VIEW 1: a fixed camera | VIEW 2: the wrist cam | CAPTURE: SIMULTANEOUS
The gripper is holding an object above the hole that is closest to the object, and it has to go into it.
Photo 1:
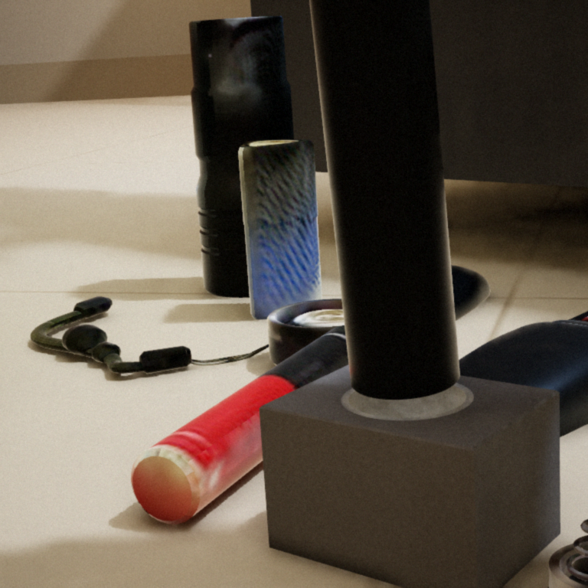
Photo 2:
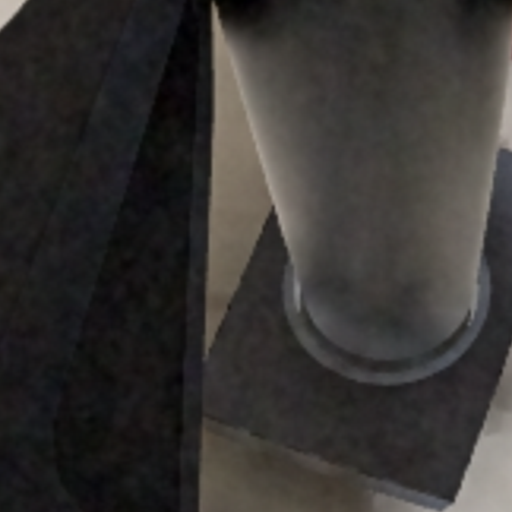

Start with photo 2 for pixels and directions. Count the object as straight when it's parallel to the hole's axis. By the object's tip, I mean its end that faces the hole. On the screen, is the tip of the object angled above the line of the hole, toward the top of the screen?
No

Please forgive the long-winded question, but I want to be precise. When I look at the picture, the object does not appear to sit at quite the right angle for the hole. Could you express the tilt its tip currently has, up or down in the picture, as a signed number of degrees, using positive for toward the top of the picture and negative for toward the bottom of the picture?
-3°
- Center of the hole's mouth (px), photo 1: (407, 397)
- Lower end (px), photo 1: (405, 380)
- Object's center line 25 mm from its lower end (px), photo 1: (396, 285)
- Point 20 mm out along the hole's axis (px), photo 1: (403, 321)
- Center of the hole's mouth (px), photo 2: (386, 287)
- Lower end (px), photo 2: (388, 280)
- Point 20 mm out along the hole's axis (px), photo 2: (389, 260)
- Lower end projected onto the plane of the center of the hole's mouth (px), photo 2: (388, 285)
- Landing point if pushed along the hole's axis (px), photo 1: (406, 397)

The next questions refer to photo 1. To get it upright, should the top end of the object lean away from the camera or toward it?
away

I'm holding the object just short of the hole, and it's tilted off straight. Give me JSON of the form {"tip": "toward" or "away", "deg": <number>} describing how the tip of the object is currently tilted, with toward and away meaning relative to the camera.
{"tip": "away", "deg": 2}
